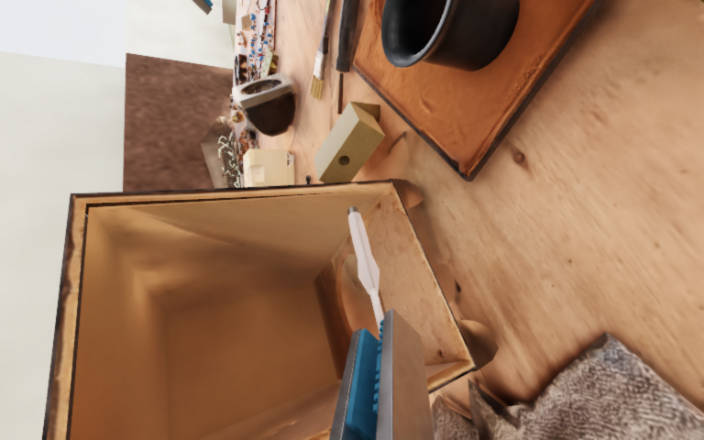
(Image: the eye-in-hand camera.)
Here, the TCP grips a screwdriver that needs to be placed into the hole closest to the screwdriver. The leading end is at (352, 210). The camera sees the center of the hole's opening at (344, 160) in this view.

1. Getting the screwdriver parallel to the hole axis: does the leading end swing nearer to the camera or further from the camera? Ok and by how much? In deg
2° nearer
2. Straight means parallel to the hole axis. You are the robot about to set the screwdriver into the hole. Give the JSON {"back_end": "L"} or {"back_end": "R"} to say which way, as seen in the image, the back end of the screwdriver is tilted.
{"back_end": "L"}
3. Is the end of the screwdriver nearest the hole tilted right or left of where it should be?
right
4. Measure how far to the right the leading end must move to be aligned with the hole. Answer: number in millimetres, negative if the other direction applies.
5.8
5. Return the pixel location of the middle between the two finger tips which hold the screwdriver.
(386, 336)
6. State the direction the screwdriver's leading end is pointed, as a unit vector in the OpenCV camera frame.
[-0.16, -0.65, 0.74]
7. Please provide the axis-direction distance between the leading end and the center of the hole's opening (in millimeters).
74.0
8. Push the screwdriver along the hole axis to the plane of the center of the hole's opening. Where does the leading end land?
(338, 162)
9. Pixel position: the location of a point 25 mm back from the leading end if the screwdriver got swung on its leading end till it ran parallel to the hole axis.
(359, 232)
